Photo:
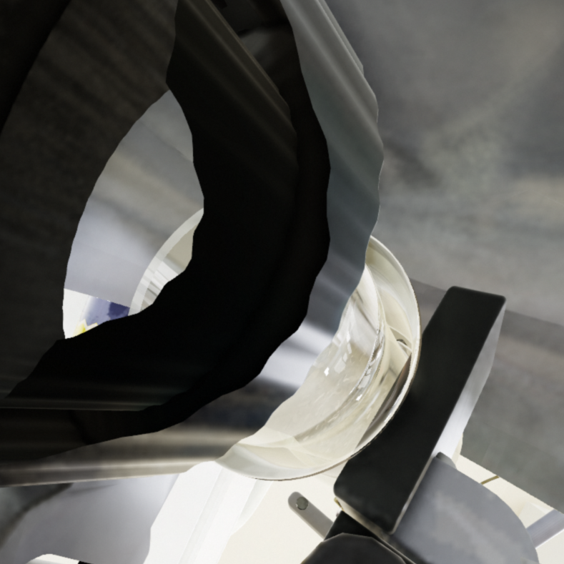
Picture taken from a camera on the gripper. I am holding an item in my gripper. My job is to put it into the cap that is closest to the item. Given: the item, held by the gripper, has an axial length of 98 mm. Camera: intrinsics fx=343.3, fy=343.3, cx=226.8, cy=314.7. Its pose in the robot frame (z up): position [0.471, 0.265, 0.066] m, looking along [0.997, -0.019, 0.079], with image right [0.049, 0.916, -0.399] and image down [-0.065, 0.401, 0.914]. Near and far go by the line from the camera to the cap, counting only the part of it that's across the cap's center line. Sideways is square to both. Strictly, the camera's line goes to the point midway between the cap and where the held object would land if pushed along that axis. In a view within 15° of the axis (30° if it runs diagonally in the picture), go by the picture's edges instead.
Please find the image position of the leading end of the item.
(217, 292)
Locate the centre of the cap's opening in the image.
(157, 239)
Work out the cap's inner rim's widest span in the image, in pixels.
410
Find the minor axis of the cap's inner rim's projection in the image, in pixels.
235
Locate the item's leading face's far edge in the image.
(151, 260)
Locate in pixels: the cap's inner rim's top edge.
(234, 55)
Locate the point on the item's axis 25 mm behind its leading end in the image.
(297, 355)
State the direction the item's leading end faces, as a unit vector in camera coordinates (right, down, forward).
[-0.55, -0.40, -0.74]
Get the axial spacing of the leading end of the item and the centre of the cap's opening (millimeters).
11
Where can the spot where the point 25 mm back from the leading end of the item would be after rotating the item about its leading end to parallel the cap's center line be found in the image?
(311, 330)
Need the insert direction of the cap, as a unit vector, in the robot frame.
[-0.75, -0.67, 0.00]
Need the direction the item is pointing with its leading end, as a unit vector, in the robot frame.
[-0.74, -0.65, -0.21]
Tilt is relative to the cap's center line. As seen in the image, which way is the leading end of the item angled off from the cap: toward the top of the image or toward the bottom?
top
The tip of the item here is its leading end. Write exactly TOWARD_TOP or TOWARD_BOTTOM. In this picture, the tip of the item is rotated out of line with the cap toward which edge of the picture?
TOWARD_TOP
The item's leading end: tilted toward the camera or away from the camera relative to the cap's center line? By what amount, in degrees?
0.3 degrees toward
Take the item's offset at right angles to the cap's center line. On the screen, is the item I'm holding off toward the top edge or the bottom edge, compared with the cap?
bottom
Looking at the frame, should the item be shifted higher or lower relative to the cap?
Higher
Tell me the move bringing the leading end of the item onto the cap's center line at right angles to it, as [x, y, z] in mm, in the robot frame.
[0.2, -0.2, -2.7]
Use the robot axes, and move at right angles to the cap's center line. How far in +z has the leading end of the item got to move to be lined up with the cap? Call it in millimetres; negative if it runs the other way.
-3
